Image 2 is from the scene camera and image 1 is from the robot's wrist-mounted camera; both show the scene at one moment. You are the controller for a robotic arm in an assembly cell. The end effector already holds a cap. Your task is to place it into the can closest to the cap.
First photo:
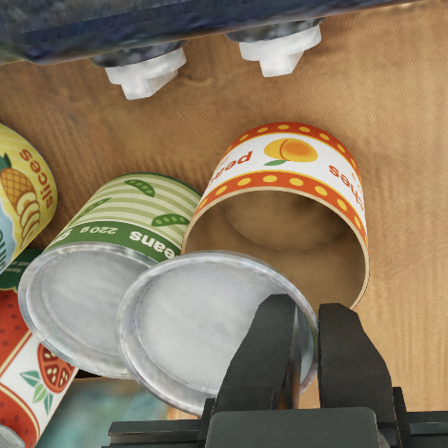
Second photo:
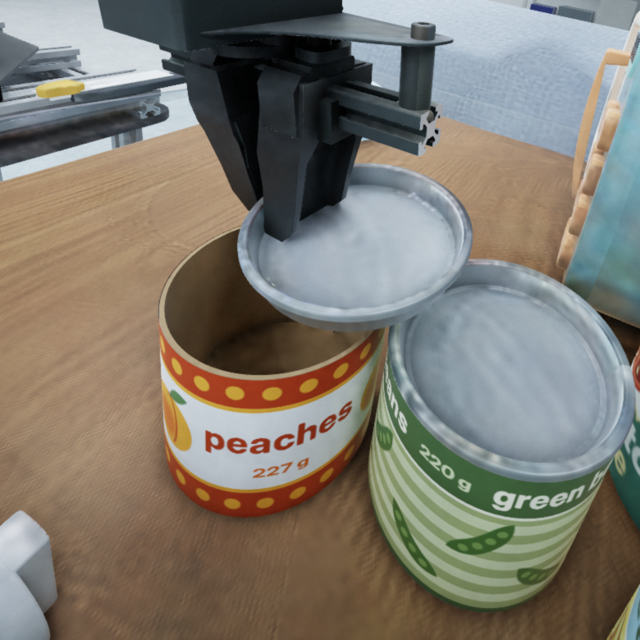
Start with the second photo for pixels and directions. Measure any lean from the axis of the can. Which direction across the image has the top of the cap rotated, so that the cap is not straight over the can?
Left
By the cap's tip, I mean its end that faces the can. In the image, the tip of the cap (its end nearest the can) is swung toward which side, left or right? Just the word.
right
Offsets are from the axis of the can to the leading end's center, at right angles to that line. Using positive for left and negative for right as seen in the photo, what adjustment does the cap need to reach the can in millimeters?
+21 mm
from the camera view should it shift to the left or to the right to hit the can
to the left
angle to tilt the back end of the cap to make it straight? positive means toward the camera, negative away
-3°
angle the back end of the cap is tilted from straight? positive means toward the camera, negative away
+3°
